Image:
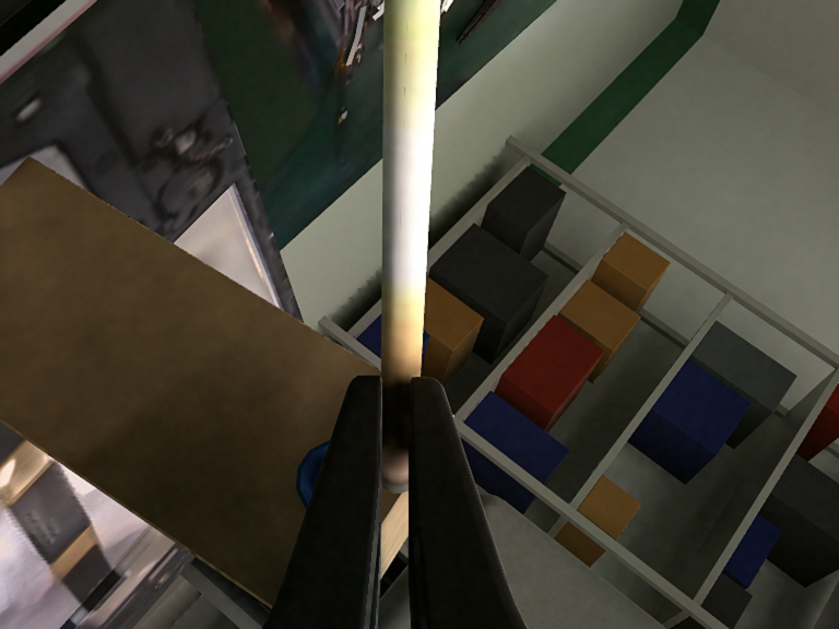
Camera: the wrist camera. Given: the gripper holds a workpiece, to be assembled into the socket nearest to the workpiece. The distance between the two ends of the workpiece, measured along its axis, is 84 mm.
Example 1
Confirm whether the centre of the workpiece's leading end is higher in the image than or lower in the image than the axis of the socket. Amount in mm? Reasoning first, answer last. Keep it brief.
Leading end at (397, 478), socket at (336, 479)
Gap along the axis ≈ 3.9 mm
Pushed straight in, it lands at (397, 485)
Its miss has a component of 5.3 px down in the image
Scale that way ≈ 7.28 px/mm
Offset = 5.3 / 7.28 = 0.7 mm
So: lower, 0.7 mm
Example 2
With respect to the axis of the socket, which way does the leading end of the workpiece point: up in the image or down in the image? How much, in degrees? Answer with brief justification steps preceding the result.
Leading end at (397, 478)
50 mm back along its center line: (407, 163)
If it were straight, that would be at (389, 346)
The difference has a component of 203.1 px up in the image
At about 10.01 px/mm, that's 203.1 / 10.01 = 20.3 mm
Its rear end leans asin(20.3 / 50) = 24° that way, so its leading end points down in the image
So: down, 24 degrees
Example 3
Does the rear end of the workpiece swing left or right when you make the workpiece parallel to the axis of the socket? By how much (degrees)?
left, 2 degrees
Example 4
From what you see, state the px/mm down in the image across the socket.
7.3
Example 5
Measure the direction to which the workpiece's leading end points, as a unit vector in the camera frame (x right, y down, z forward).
[-0.03, 0.72, 0.69]
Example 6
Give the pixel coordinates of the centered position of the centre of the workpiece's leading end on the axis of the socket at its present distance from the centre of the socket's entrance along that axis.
(334, 473)
